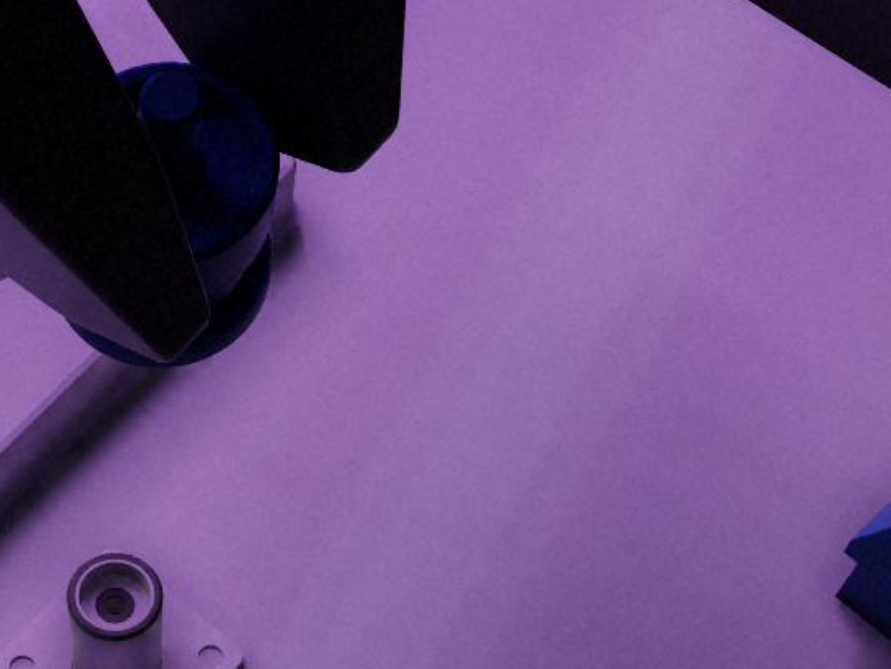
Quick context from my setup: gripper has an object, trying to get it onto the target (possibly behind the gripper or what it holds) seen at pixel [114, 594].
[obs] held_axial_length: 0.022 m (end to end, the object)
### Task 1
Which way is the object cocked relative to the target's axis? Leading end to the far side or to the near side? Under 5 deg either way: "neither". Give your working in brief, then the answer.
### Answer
If it were straight, the object would be seen about 33° from end-on
It's seen about 26° from end-on
Its upper end leans 33 - 26 = 7° to the near side, so its leading end points to the far side
Answer: Far side

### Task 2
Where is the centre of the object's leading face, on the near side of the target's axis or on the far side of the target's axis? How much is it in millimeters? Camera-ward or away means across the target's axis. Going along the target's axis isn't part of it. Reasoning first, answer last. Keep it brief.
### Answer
Leading end at [160, 271], target at [114, 594]
Gap along the axis ≈ 49.9 mm
Pushed straight on, it lands at [155, 587]
Its miss has a component of 6.5 px to the far side
Scale that way ≈ 10.46 px/mm
Offset = 6.5 / 10.46 = 0.6 mm
Answer: 0.6 mm to the far side

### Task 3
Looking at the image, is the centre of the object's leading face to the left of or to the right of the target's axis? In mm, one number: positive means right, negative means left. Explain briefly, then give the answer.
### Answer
Leading end at [160, 271], target at [114, 594]
Gap along the axis ≈ 49.9 mm
Pushed straight on, it lands at [155, 587]
Its miss has a component of 41.2 px right
Scale that way ≈ 11.54 px/mm
Offset = 41.2 / 11.54 = 3.6 mm
Answer: 3.6

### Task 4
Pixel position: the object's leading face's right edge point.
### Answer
[271, 270]

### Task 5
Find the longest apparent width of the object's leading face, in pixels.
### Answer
219

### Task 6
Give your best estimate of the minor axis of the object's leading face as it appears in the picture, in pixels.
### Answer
198

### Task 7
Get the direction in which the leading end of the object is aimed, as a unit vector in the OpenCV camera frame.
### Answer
[0.04, 0.28, 0.96]

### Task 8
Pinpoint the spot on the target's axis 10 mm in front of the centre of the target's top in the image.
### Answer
[113, 543]

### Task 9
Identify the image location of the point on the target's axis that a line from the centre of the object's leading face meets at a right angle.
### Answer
[106, 280]

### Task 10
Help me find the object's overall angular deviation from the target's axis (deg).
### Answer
7
